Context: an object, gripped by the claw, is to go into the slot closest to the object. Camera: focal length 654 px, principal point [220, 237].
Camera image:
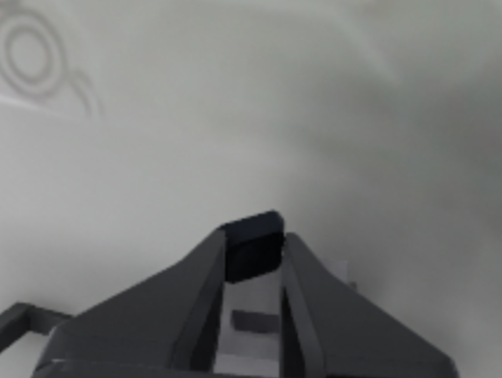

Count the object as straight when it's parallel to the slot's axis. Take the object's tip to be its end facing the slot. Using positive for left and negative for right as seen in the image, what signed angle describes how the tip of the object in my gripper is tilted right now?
5°

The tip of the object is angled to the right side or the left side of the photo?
It is angled to the left side.

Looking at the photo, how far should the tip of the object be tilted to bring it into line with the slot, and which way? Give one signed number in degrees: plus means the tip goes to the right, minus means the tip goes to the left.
5°

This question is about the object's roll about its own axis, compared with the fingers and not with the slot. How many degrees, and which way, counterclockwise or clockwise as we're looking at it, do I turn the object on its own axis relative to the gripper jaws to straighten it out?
27 degrees clockwise

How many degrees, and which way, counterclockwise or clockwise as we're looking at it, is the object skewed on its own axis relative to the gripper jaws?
27 degrees counterclockwise

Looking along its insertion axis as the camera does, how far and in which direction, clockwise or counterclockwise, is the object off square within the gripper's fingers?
It's 27° counterclockwise off square in the fingers.

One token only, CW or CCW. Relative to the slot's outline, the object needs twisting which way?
CW

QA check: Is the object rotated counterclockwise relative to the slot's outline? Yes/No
Yes

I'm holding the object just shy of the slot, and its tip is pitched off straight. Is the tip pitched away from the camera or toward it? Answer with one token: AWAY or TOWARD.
TOWARD

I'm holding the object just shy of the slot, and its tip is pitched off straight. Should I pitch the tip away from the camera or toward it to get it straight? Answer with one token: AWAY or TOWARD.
AWAY

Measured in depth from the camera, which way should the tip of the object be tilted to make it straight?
Away from the camera

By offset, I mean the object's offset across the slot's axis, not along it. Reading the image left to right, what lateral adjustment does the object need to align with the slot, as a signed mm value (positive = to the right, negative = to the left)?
+2 mm

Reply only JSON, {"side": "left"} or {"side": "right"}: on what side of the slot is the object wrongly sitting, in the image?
{"side": "left"}
